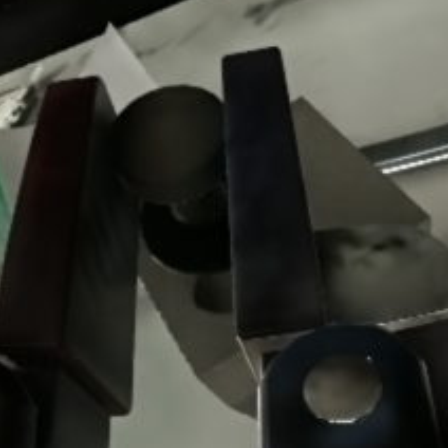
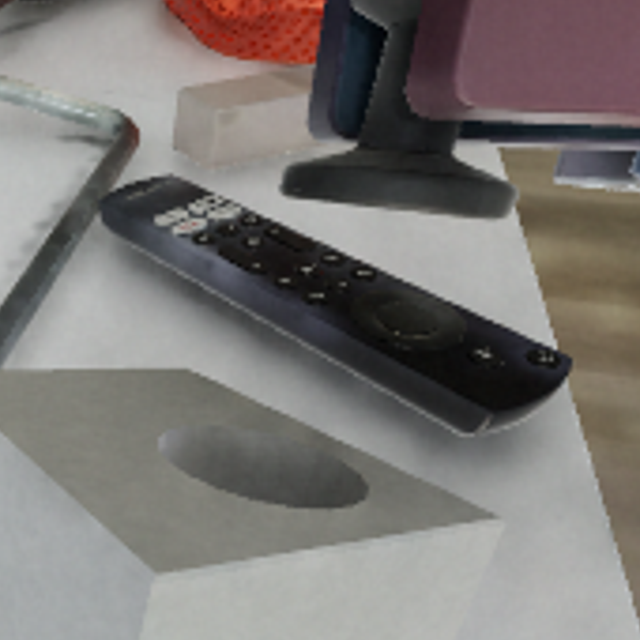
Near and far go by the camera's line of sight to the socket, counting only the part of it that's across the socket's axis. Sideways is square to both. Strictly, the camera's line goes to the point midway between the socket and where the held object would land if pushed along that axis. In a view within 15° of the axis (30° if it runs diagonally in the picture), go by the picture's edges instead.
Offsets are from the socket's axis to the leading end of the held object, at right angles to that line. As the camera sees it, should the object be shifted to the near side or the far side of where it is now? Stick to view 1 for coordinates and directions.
the far side
